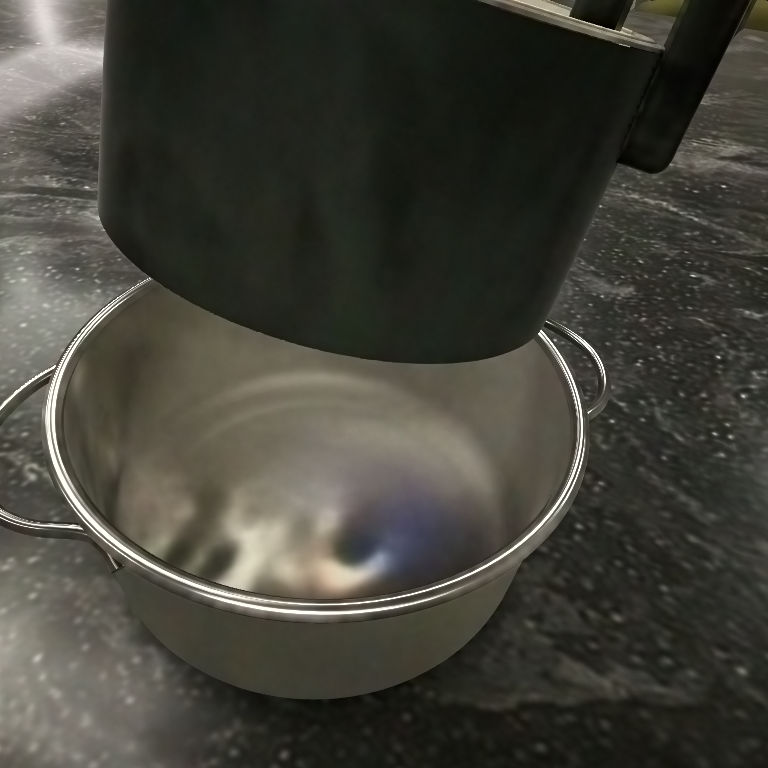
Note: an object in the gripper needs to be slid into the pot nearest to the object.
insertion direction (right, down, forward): [-0.09, 0.74, 0.67]
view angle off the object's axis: 68°
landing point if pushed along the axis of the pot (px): [330, 374]
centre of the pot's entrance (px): [327, 373]

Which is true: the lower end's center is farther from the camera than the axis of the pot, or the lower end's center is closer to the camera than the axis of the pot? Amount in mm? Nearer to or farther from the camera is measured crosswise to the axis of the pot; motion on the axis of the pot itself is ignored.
closer, 0.4 mm

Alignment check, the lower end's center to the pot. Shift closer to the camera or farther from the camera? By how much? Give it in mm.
farther, 0.4 mm
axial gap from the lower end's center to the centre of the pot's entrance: 36.4 mm

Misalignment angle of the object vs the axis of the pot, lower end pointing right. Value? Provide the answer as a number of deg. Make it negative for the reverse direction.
-11

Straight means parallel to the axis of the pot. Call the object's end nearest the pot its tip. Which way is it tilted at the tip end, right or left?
left
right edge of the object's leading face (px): [540, 286]
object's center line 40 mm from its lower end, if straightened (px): [348, 13]
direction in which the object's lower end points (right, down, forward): [-0.27, 0.80, 0.54]

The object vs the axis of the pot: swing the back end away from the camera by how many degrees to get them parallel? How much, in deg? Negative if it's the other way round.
-7

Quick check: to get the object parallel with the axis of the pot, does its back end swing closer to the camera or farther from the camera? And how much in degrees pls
closer, 7°
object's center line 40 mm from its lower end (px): [393, 16]
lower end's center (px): [337, 236]
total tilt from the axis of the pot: 13°
